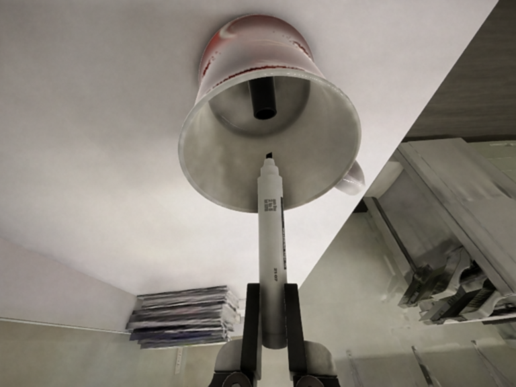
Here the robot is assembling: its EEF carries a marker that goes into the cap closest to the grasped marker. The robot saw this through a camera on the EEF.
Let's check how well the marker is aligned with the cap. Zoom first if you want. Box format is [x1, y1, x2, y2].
[220, 80, 360, 220]
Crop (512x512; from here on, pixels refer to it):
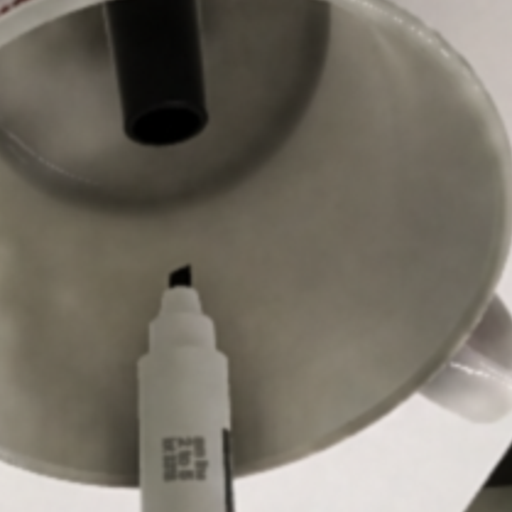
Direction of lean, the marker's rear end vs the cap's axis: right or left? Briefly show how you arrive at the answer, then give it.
Leading end at (182, 267)
30 mm back along its center line: (187, 416)
If it were straight, that would be at (199, 419)
The difference has a component of 11.4 px left
At about 5.38 px/mm, that's 11.4 / 5.38 = 2.1 mm
Its rear end leans asin(2.1 / 30) = 4° that way, so its leading end points right
So: Left
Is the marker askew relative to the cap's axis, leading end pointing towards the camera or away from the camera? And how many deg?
Away, 9°
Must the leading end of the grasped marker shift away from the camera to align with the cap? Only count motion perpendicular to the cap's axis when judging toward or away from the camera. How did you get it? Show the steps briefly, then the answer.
Leading end at (182, 267), cap at (166, 125)
Gap along the axis ≈ 27.1 mm
Pushed straight in, it lands at (167, 135)
Its miss has a component of 10.2 px away from the camera
Scale that way ≈ 2.62 px/mm
Offset = 10.2 / 2.62 = 3.9 mm
So: No
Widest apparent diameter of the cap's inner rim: 69 px
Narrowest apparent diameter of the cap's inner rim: 35 px
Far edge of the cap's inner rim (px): (168, 142)
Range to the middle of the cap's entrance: 14.9 cm
